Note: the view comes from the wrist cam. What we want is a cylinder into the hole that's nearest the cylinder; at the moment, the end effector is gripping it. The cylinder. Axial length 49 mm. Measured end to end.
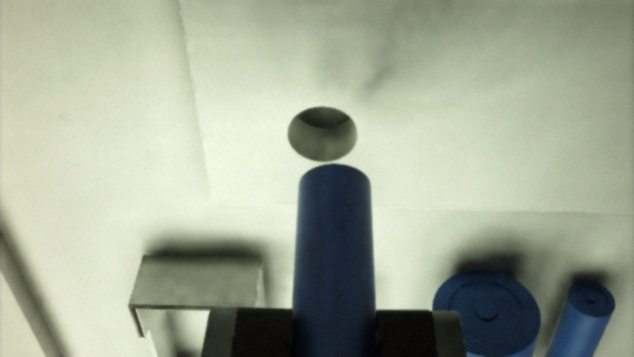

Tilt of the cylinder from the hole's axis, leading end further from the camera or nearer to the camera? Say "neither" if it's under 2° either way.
Nearer

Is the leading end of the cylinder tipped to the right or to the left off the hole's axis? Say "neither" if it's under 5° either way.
neither

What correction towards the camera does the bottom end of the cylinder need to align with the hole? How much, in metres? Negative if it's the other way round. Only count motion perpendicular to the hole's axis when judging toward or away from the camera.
-0.0022

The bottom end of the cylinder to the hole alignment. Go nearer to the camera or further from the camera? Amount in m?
Further, 0.0022 m

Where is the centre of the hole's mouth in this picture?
(322, 135)

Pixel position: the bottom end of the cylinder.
(334, 186)

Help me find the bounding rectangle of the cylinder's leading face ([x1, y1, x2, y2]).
[298, 162, 370, 208]

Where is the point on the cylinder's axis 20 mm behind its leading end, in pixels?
(334, 263)

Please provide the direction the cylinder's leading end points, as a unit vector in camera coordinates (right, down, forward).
[0.02, -0.76, 0.64]

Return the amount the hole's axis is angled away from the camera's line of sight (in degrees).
39°

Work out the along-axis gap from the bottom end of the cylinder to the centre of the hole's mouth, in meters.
0.0203 m

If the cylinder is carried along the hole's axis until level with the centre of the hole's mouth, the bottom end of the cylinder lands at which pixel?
(335, 128)
